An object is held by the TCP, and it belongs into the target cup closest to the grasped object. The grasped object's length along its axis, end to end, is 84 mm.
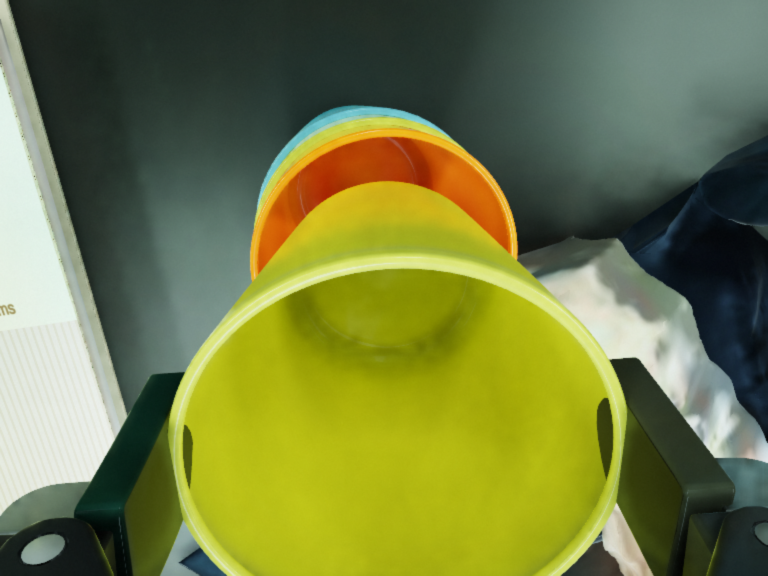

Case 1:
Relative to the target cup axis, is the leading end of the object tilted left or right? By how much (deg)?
Right, 6°
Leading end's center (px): (386, 275)
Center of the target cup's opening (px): (387, 265)
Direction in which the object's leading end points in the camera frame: [-0.02, -0.41, 0.91]
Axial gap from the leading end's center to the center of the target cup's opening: 7 mm
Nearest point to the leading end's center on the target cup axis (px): (390, 274)
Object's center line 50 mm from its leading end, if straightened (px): (416, 362)
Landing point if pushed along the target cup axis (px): (383, 266)
